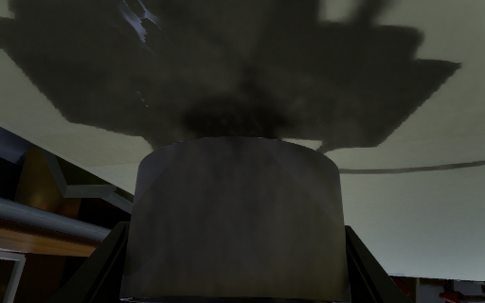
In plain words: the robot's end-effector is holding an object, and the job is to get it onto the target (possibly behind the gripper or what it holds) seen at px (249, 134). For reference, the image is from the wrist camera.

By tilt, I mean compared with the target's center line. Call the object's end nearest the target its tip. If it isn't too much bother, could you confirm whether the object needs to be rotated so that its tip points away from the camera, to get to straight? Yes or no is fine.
No
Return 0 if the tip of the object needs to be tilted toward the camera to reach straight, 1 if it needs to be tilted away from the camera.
0
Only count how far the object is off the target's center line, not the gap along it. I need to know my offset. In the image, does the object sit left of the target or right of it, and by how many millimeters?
Left of it, 2.9 mm
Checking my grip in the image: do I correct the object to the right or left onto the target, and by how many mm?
Right, 2.9 mm
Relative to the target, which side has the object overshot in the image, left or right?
Left
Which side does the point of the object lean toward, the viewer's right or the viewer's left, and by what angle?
The viewer's left, 3°
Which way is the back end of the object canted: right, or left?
It's canted right.
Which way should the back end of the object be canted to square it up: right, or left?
It should be canted left.
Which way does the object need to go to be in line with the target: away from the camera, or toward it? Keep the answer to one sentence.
It needs to go toward the camera.
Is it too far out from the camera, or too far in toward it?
Too far out from the camera, 6.0 mm.
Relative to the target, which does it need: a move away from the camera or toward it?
toward
